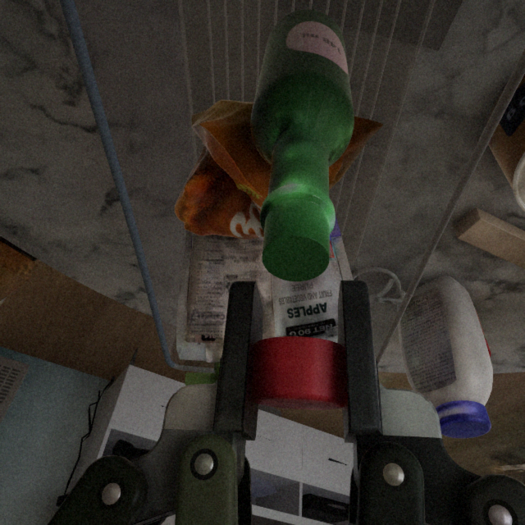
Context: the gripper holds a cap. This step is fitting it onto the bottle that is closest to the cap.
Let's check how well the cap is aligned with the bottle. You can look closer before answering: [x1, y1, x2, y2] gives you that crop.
[110, 200, 370, 460]
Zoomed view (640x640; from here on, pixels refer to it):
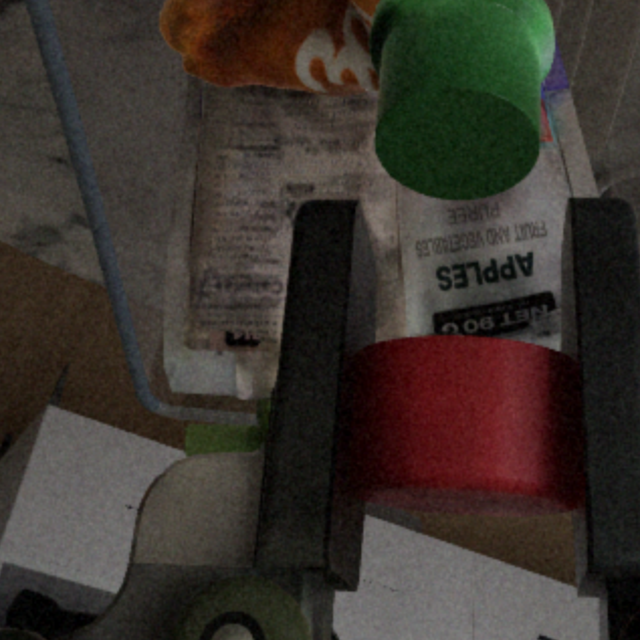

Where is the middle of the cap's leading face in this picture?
[464, 364]

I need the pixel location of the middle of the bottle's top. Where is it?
[456, 147]

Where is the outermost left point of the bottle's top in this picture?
[373, 144]

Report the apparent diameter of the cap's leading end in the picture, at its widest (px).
226

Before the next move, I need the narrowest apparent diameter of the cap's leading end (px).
55

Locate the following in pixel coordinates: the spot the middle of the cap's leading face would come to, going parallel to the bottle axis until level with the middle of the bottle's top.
[471, 152]

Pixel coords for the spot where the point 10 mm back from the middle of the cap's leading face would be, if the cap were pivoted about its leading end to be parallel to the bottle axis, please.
[461, 452]

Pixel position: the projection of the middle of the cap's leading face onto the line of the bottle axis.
[446, 360]

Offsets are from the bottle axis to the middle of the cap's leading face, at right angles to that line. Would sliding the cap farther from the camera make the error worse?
Yes

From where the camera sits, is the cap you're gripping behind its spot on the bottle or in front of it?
Behind

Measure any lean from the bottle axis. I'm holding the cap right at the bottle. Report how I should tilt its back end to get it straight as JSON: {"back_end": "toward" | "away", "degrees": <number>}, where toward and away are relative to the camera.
{"back_end": "toward", "degrees": 17.1}

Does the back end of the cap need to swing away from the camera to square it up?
No

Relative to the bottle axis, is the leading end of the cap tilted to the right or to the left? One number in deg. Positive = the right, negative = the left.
-0.4

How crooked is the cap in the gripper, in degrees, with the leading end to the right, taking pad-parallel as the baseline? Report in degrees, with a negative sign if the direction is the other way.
1.1
